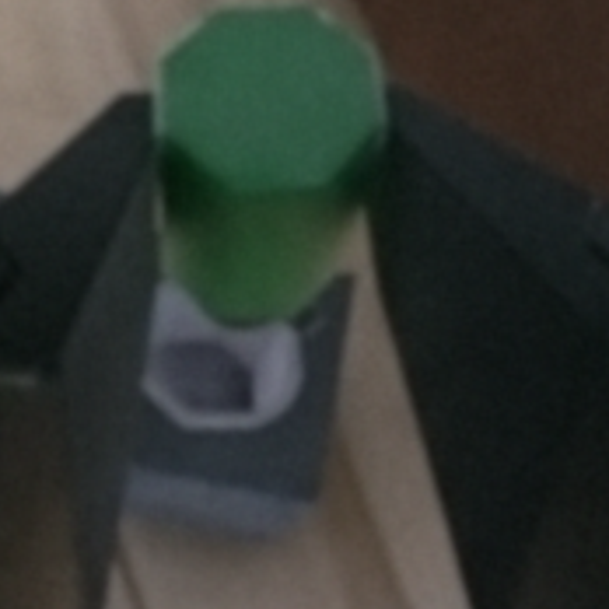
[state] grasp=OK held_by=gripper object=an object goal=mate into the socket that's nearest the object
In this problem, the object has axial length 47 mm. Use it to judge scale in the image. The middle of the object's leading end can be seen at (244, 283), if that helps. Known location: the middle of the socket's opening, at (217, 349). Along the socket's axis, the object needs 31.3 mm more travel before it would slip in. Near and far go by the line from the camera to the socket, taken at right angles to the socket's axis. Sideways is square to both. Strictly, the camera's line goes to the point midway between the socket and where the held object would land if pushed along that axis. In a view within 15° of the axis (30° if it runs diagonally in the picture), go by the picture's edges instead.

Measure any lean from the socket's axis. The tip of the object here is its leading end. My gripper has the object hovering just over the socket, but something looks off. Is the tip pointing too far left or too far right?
Too far right.
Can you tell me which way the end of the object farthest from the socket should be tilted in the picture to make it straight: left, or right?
Right
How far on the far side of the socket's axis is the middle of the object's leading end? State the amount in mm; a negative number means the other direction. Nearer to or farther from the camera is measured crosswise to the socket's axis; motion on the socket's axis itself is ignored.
-2
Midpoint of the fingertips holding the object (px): (257, 138)
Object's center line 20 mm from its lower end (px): (253, 217)
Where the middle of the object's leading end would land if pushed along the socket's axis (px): (210, 357)
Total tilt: 6 degrees
